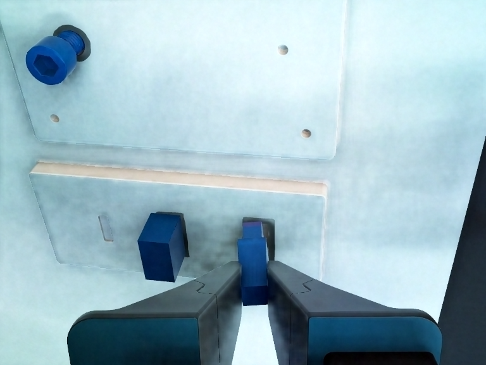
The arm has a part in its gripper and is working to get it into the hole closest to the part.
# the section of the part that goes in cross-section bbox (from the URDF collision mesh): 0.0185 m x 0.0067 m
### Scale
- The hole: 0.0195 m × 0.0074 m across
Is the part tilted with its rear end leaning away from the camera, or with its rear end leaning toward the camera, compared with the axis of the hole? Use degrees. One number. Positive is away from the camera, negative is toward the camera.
0

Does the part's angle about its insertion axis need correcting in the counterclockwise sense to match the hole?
No.

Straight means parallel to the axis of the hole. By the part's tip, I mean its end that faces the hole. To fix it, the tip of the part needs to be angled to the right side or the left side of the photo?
It needs to be angled to the right side.

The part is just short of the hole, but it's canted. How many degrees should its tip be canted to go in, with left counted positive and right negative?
-9°

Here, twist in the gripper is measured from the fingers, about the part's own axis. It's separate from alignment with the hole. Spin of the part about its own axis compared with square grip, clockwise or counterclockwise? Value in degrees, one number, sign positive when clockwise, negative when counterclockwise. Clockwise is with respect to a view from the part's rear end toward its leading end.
-6

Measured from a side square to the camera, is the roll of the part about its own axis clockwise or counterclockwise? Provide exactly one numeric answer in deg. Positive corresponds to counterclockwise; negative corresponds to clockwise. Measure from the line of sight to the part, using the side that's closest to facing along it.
6

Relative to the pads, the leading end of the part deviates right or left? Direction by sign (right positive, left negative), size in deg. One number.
0

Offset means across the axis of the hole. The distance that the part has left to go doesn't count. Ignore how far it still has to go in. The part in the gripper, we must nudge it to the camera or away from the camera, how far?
Away from the camera, 10.0 mm.

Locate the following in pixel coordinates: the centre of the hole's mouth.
(259, 241)

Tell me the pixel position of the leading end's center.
(255, 240)

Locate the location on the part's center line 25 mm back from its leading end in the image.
(255, 293)

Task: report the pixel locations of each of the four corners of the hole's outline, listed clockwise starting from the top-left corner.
(249, 222), (268, 223), (268, 260), (250, 258)

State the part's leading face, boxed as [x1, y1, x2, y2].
[242, 221, 266, 258]

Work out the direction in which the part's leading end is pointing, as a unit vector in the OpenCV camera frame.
[0.02, -0.63, 0.78]

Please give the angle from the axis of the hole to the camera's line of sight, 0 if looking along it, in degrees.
44 deg

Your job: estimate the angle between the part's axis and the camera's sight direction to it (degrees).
45 deg

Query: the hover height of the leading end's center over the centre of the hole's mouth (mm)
10.2 mm

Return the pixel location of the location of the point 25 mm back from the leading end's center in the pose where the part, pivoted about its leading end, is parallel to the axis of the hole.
(242, 291)

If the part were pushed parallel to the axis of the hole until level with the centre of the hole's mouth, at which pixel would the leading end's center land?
(259, 222)

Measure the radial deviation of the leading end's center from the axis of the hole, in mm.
10.2 mm
